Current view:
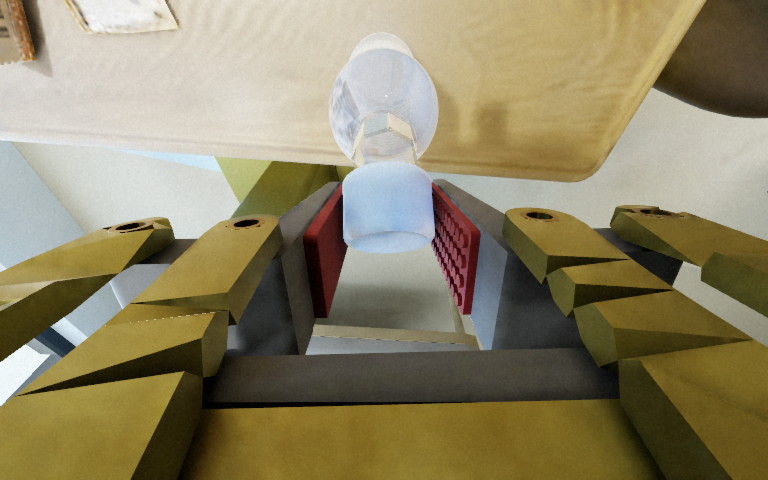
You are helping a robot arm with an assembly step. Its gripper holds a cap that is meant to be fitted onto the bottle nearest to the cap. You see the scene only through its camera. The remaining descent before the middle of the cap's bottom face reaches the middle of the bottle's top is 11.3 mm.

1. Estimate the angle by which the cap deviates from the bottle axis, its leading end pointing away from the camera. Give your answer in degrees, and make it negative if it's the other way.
-33
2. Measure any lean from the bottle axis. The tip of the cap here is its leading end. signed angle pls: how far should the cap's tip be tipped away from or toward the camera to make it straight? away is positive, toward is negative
+33°
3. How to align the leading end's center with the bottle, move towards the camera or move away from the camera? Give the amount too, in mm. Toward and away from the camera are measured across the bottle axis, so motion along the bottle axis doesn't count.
Towards, 3 mm
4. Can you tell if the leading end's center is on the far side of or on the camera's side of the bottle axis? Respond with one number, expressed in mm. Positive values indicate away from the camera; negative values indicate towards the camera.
3
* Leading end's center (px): (386, 184)
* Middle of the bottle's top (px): (385, 162)
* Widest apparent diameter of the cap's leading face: 88 px
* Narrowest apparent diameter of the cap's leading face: 44 px
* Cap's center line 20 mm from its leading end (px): (389, 236)
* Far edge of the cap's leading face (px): (386, 202)
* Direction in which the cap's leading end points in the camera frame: [-0.04, -0.96, 0.29]
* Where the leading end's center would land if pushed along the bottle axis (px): (386, 170)
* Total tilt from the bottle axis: 33°
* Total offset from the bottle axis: 3 mm
